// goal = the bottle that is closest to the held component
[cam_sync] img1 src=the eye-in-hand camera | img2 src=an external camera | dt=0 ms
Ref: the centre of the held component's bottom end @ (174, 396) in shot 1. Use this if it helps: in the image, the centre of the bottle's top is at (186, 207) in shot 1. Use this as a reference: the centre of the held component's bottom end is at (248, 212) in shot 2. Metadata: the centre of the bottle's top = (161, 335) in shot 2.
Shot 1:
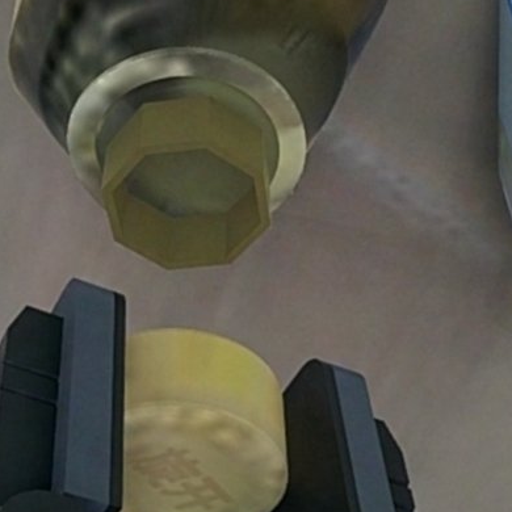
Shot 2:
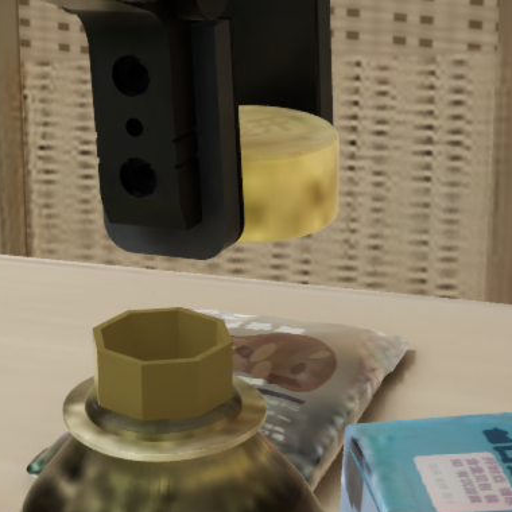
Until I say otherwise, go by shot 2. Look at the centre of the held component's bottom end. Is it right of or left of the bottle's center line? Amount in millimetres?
Right, 14.8 mm
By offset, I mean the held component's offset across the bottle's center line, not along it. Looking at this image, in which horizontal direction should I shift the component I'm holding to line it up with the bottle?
To the left.
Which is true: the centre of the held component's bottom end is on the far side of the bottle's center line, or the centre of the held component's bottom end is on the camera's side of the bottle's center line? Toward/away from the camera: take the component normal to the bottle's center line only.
Camera's side
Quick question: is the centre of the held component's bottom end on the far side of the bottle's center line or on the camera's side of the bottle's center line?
Camera's side
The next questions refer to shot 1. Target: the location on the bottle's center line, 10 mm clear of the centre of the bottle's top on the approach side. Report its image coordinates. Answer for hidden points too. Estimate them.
(184, 254)
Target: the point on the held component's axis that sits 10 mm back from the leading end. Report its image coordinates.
(171, 454)
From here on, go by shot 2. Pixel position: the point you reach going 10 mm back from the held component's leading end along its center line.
(249, 155)
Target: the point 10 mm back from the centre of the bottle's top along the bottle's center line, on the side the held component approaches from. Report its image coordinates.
(160, 281)
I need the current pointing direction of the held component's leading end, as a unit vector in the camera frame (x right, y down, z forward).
[0.00, 0.93, 0.37]
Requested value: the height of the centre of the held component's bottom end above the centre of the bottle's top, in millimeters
22.8 mm
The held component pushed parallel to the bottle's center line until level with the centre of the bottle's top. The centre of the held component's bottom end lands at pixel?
(248, 337)
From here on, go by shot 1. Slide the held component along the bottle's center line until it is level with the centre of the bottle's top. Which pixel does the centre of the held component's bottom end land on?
(180, 283)
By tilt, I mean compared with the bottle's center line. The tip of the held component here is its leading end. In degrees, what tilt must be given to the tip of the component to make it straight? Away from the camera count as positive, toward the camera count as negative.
+2°
